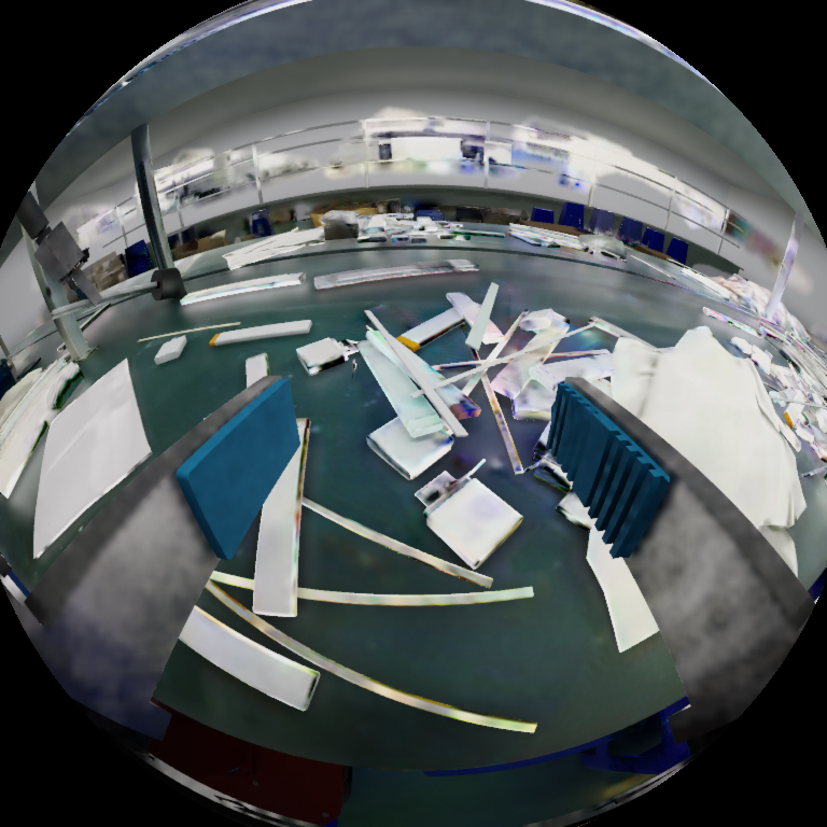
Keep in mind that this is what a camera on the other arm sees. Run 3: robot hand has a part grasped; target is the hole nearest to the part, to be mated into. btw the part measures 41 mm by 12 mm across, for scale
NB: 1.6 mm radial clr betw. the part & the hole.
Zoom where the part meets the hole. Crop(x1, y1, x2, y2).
crop(60, 210, 170, 320)
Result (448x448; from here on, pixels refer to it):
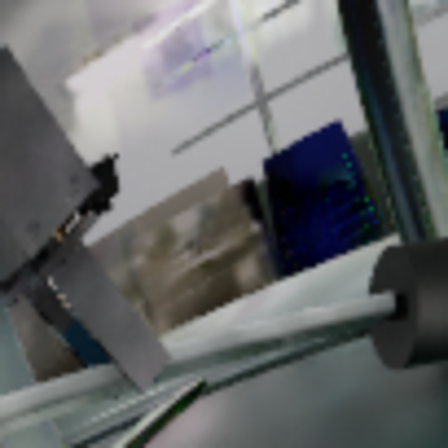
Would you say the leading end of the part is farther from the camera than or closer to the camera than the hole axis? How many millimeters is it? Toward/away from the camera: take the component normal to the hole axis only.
Hard to tell from this view: probably between 3.0 mm closer and 22.0 mm farther. I'd look again from closer, or from another side.
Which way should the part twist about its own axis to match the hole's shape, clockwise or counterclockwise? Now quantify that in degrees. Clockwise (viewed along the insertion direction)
Can't tell exactly from this view: somewhere between 32 degrees clockwise and 4 degrees clockwise. A closer look or another angle would help.
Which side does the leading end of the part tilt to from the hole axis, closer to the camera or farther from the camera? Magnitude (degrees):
Farther, 3 degrees
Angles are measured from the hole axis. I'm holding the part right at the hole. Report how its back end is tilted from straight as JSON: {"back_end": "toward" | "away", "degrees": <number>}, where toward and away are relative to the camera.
{"back_end": "toward", "degrees": 3}
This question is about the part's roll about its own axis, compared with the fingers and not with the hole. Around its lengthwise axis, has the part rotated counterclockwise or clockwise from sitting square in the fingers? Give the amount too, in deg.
Unclear from this view: somewhere between 4 degrees clockwise and 25 degrees counterclockwise. A closer look or another angle would help.
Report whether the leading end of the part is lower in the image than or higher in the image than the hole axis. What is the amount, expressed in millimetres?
Unclear from this view: somewhere between 4.0 mm higher and 7.0 mm lower. I'd look again from closer, or from another side.
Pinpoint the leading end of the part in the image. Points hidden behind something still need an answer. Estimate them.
(378, 310)
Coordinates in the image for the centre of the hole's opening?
(391, 308)
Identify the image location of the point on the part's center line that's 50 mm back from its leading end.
(303, 327)
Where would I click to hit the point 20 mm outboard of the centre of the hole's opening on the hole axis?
(361, 314)
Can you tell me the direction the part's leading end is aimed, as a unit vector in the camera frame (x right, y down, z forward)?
[0.26, -0.42, 0.87]
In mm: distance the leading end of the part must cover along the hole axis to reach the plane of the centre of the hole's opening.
Hard to tell from this far: probably 0 to 48 mm. A closer look would settle it.
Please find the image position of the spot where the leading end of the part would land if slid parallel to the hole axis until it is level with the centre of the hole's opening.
(389, 307)
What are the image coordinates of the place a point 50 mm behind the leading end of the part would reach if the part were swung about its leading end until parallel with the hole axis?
(301, 325)
